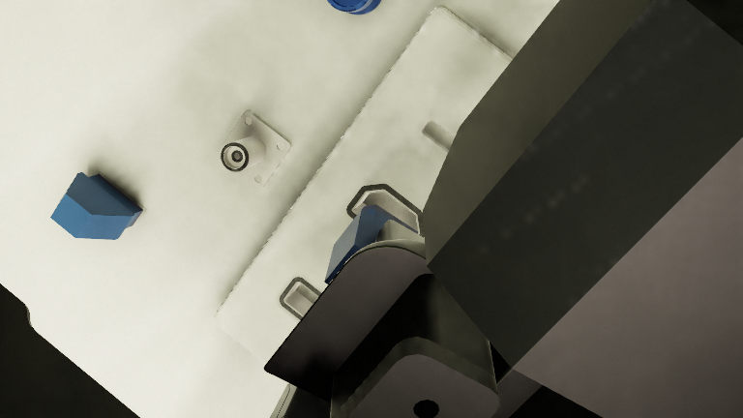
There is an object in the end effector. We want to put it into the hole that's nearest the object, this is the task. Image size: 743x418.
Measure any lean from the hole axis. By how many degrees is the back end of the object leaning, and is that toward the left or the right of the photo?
6°, toward the right.

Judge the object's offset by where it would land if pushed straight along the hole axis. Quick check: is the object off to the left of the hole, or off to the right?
It's off to the right.

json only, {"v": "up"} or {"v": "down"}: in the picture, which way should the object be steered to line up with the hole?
{"v": "down"}

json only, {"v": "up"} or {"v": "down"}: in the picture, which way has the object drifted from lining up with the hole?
{"v": "up"}

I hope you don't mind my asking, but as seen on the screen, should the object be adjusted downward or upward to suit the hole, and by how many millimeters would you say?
Downward, 3.7 mm

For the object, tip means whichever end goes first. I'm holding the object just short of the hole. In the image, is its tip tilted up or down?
Up

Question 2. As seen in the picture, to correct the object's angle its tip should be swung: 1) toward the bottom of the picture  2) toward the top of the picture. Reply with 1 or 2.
1
